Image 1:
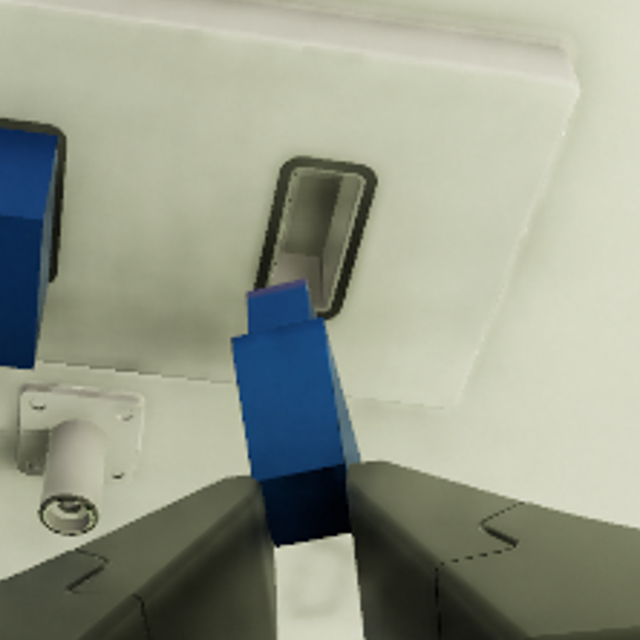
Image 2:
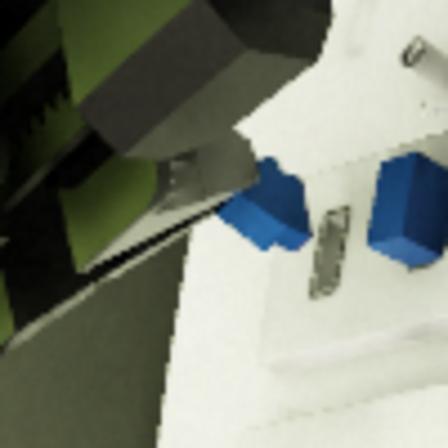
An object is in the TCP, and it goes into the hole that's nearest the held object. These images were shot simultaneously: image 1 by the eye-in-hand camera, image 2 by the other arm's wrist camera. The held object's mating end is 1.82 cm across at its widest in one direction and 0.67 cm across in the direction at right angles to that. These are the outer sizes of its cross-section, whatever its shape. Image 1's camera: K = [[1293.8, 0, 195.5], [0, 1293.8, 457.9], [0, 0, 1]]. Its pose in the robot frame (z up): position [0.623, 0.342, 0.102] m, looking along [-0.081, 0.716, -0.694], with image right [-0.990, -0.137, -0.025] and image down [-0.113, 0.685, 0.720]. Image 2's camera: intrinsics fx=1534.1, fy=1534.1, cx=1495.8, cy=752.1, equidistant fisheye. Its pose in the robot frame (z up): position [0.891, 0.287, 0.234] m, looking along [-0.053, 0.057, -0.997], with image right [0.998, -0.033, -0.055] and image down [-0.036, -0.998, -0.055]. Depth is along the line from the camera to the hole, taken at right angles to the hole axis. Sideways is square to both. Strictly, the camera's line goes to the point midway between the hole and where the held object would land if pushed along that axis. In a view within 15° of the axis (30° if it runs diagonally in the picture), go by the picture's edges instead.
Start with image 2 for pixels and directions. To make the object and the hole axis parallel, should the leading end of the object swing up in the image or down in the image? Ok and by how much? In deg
Down, 4°
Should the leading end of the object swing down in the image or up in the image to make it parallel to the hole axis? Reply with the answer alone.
Down
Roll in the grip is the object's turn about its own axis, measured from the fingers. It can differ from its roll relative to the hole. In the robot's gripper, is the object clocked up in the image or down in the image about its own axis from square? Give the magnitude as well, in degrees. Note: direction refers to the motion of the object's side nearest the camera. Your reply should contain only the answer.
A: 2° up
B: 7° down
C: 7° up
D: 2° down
C
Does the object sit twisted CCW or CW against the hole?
It sits twisted 24° CCW.
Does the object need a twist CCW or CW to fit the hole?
It needs a 24° twist CW.
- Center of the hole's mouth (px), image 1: (312, 243)
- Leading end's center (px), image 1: (294, 348)
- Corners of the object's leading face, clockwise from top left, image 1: (246, 292), (305, 278), (339, 401), (284, 413)
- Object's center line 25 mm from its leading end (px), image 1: (308, 501)
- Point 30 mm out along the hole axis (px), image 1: (322, 419)
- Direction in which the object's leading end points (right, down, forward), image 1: [0.00, -0.67, 0.74]
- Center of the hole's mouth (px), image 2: (329, 252)
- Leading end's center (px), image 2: (299, 215)
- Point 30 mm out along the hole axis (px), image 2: (247, 213)
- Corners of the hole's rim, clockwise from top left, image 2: (326, 218), (346, 212), (333, 287), (313, 292)
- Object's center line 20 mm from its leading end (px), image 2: (241, 193)
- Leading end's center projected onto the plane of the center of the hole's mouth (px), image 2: (336, 234)
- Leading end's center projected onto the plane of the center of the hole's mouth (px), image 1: (291, 271)
